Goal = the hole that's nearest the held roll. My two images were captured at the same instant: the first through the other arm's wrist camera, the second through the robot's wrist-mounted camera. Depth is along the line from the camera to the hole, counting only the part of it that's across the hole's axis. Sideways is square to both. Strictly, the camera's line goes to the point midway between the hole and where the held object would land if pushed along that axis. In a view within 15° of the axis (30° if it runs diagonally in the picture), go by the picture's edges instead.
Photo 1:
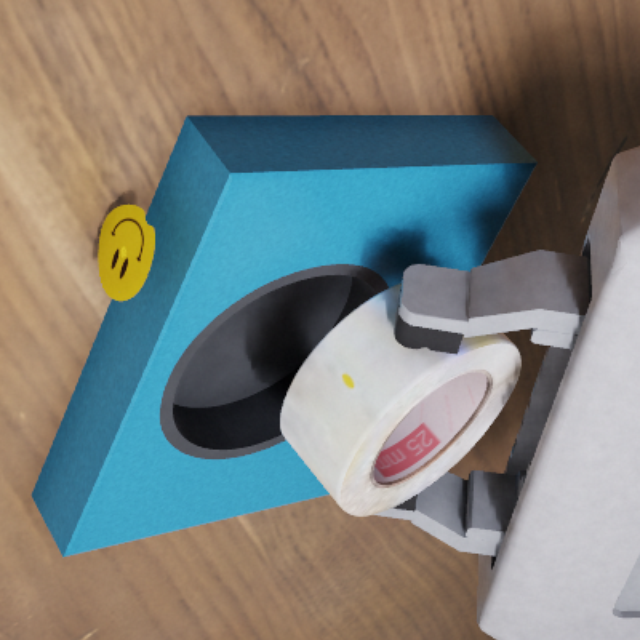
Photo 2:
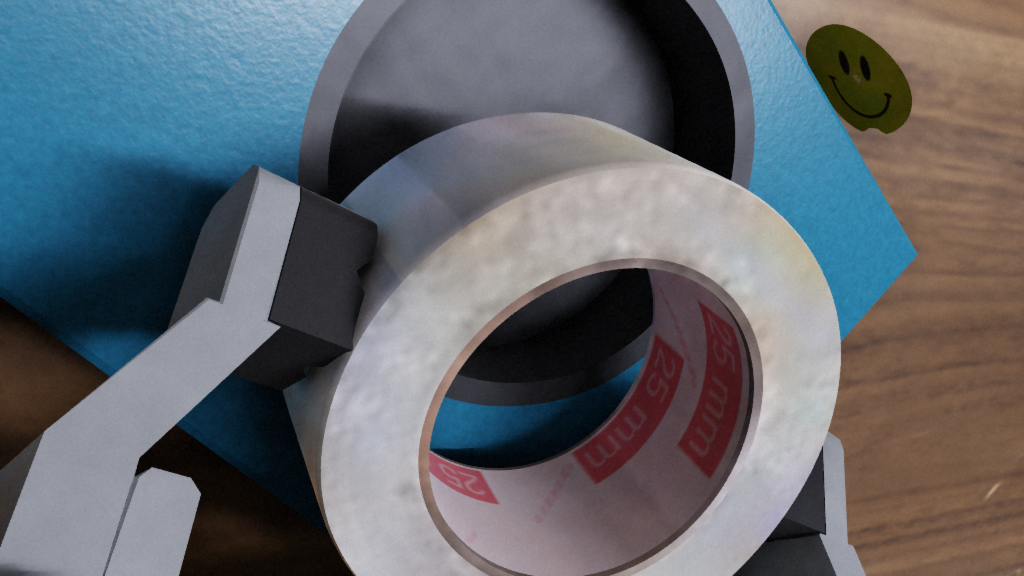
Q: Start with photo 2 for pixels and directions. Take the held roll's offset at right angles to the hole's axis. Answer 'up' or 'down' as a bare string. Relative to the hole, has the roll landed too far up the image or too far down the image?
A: down

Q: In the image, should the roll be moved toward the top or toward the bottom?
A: Top

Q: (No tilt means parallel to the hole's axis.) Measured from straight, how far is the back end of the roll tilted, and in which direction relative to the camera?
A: 3°, toward the camera

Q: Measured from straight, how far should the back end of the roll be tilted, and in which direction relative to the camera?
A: 3°, away from the camera

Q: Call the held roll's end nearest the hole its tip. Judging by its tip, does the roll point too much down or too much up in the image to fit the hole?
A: up
